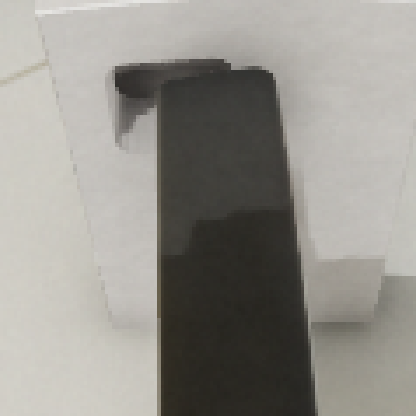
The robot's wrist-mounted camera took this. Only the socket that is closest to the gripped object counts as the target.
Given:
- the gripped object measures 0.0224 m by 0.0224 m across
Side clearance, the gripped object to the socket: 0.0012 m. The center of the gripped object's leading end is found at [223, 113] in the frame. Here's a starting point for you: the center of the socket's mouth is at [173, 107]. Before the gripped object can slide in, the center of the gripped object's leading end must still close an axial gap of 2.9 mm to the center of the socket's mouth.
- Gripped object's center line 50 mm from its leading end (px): [236, 298]
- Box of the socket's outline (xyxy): [101, 57, 238, 155]
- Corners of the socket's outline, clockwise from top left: [101, 66], [236, 57], [238, 148], [117, 155]
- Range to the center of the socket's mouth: 18.0 cm
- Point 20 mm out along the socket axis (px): [177, 171]
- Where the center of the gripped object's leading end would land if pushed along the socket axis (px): [222, 105]
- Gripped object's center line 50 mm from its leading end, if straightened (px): [241, 301]
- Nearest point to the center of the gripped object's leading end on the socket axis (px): [174, 116]
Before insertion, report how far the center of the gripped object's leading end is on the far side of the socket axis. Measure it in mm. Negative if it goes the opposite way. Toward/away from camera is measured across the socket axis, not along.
0.0
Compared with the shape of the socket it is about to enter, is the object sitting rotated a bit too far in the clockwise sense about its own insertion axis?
No
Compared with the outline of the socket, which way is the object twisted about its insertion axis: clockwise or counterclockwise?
It's twisted counterclockwise.
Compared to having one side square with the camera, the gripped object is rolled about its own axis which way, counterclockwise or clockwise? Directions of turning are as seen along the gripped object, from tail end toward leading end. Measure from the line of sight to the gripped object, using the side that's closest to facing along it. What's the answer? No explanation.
Counterclockwise
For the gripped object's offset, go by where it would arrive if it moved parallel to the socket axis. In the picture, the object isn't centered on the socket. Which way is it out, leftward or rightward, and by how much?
Rightward, 9.4 mm
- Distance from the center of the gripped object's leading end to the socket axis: 9.4 mm
